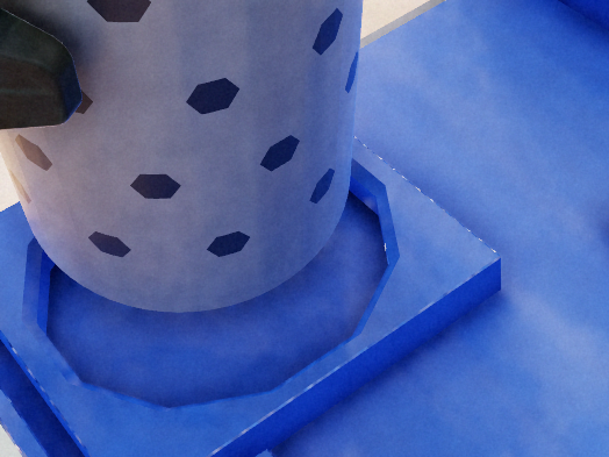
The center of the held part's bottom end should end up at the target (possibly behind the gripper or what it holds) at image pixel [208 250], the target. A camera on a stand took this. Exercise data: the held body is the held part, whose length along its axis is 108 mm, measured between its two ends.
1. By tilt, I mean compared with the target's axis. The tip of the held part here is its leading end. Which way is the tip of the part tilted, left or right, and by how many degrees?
Left, 4.8 degrees
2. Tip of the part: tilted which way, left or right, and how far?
4.8° to the left
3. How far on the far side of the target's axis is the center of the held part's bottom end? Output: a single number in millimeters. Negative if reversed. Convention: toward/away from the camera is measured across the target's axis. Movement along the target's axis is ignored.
12.3
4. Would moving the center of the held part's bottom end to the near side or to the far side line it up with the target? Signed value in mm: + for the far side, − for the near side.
-12.3
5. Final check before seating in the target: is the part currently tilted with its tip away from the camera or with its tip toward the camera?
It is tilted with its tip 13.9° away from the camera.
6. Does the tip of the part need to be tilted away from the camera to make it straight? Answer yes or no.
no
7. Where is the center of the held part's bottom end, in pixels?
(187, 168)
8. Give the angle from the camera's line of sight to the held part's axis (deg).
34.6
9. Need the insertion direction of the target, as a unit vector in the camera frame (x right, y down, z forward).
[0.10, 0.65, 0.76]
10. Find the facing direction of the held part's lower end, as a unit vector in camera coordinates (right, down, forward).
[-0.06, 0.48, 0.88]
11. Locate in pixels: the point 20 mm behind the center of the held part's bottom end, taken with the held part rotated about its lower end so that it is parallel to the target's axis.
(161, 80)
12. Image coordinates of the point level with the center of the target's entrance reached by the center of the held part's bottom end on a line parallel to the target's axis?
(198, 203)
